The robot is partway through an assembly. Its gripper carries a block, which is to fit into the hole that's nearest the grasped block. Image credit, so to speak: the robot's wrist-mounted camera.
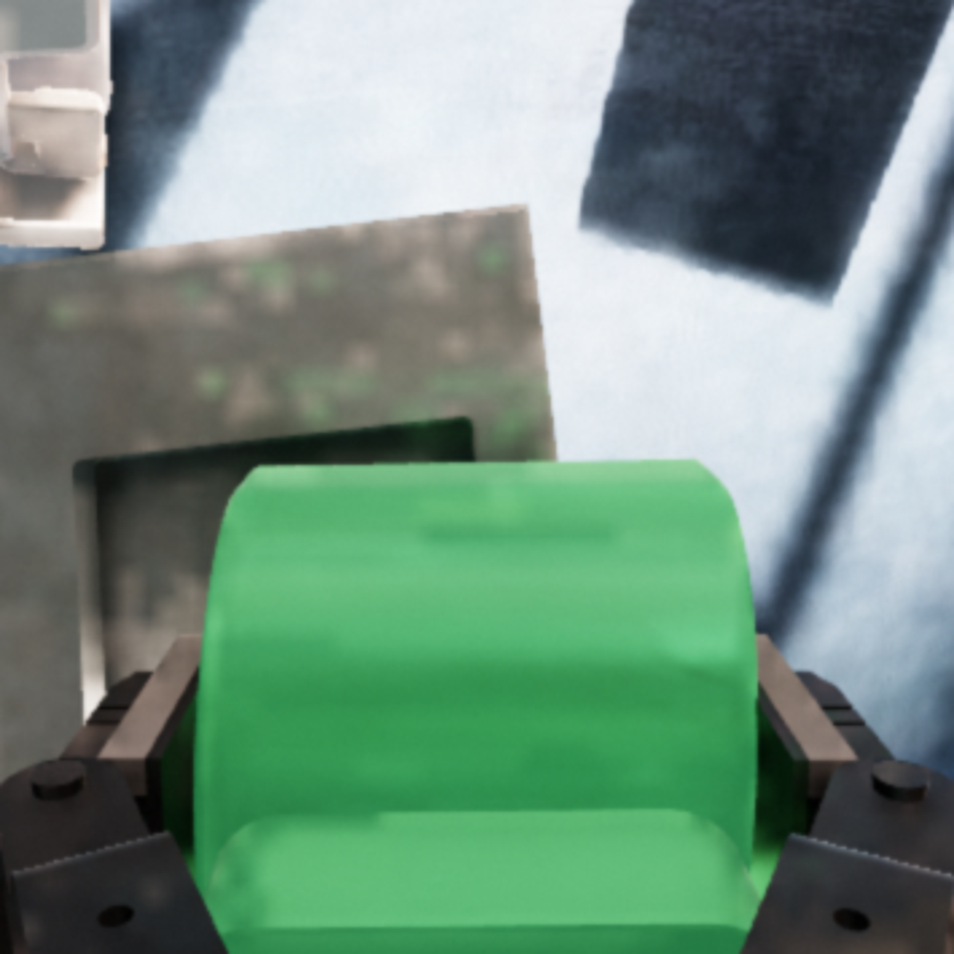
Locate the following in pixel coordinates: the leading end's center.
(469, 668)
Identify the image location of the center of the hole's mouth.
(281, 634)
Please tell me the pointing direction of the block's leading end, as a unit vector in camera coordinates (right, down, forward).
[0.01, -0.11, 0.99]
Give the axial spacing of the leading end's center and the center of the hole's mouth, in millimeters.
14.5 mm
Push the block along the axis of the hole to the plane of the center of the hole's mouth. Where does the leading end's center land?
(469, 646)
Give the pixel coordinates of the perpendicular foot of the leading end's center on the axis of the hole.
(264, 655)
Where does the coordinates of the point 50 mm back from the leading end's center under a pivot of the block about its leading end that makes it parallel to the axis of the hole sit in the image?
(467, 787)
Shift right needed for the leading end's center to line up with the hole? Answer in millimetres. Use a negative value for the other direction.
-30.4
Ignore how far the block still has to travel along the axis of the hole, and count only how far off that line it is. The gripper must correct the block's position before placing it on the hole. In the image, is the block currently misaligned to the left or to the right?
To the right
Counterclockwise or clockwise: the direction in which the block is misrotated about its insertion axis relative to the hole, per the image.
clockwise
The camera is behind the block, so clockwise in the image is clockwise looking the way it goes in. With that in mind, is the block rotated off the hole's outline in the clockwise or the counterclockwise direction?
It's rotated off in the clockwise direction.
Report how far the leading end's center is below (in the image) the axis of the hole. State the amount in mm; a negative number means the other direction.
1.7
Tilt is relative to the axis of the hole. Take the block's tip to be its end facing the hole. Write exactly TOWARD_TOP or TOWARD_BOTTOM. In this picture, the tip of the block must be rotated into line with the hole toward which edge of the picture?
TOWARD_BOTTOM
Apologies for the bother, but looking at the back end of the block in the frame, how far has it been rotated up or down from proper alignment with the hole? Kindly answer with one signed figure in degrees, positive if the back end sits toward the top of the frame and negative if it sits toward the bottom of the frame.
-9°
